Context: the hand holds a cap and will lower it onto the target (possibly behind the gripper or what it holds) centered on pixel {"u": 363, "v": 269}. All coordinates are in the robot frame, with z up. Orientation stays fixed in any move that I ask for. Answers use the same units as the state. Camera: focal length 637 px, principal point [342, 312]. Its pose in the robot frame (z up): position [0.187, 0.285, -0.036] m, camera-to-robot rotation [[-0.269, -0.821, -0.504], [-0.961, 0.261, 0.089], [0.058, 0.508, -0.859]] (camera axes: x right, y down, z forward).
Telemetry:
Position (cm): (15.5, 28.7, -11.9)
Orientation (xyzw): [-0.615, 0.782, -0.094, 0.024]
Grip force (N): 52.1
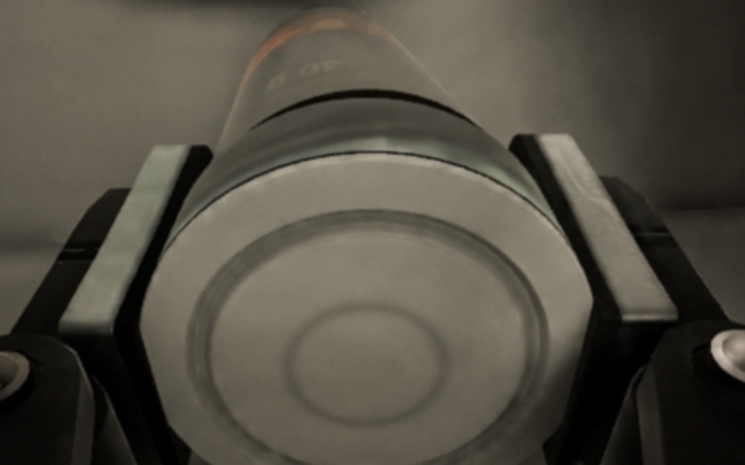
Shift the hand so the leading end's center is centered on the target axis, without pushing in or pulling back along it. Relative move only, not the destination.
(-0.1, 0.0, 0.0)
